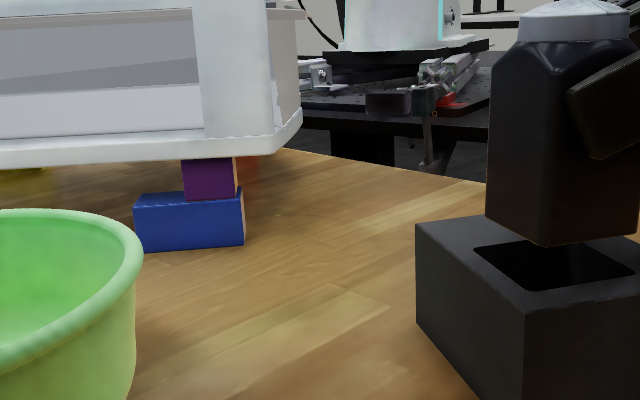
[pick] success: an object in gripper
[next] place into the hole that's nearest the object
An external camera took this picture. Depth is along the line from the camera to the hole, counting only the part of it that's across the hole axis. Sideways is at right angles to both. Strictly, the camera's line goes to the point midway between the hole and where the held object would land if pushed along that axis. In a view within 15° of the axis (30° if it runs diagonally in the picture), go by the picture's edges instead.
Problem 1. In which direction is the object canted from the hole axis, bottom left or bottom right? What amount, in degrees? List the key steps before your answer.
Bottom at (556, 224)
50 mm back along its center line: (566, 70)
If it were straight, that would be at (565, 71)
The difference has a component of 1.5 px right
At about 3.48 px/mm, that's 1.5 / 3.48 = 0.4 mm
Its upper end leans asin(0.4 / 50) = 0° that way
Answer: 0 deg

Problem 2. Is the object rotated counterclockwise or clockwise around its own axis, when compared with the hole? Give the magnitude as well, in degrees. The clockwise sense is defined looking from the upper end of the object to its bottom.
Counterclockwise, 3 deg

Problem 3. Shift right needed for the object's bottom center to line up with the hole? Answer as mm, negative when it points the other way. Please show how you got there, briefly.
Bottom at (556, 224), hole at (549, 260)
Gap along the axis ≈ 12.7 mm
Pushed straight in, it lands at (554, 260)
Its miss has a component of 5.3 px right
Scale that way ≈ 3.17 px/mm
Offset = 5.3 / 3.17 = 1.7 mm
Answer: -1.7

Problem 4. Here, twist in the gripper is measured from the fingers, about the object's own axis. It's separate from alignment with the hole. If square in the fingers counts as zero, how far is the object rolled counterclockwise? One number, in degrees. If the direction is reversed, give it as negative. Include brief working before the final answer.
Across its bottom, its midline runs from (509, 231) to (602, 218)
Square in the fingers, that would run from (504, 227) to (609, 221)
So it's rolled about 13° counterclockwise
Answer: +13

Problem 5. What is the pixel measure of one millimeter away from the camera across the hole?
1.1

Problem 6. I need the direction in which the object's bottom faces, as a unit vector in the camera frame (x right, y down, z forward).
[0.04, 0.96, 0.27]

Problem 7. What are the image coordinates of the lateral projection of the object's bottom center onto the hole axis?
(551, 224)
